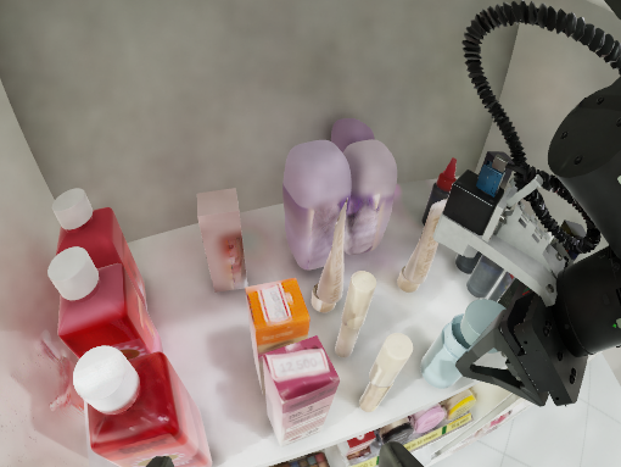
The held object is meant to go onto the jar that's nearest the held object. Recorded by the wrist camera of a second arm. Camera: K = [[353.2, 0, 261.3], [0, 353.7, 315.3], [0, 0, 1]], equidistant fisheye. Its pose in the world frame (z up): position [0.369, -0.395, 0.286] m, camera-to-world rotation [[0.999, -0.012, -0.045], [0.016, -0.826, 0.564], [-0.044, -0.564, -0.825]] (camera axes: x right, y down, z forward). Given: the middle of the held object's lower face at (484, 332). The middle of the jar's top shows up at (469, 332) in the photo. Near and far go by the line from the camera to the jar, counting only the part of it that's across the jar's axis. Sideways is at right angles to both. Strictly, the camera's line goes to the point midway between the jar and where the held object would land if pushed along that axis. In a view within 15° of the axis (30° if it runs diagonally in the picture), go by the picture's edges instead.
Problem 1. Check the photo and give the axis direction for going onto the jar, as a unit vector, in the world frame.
[0.00, 0.00, -1.00]
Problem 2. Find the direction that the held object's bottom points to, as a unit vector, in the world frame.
[0.10, -0.14, -0.99]
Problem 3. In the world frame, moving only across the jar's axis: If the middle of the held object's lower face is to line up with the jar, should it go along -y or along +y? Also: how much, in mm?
+y, 6 mm
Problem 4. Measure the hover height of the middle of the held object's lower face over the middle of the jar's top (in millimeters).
10 mm
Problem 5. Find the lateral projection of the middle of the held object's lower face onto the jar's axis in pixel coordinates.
(474, 325)
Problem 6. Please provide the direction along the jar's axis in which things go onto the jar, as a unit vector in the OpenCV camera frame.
[0.04, 0.56, 0.82]
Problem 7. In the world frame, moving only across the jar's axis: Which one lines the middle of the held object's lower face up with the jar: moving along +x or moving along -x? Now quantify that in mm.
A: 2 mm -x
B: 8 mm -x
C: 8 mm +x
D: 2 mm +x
B
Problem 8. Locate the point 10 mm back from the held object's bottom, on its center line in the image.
(488, 323)
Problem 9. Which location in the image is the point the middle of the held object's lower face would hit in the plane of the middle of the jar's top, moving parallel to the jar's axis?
(479, 338)
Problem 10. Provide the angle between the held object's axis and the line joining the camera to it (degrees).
45°
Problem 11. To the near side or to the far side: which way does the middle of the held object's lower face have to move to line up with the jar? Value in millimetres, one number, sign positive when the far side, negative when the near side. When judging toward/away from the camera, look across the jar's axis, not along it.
-2
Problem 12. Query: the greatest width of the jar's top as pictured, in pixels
43 px
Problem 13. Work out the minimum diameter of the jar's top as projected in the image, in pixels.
32 px
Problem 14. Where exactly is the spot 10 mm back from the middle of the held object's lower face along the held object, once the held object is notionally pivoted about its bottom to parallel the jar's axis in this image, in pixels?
(490, 325)
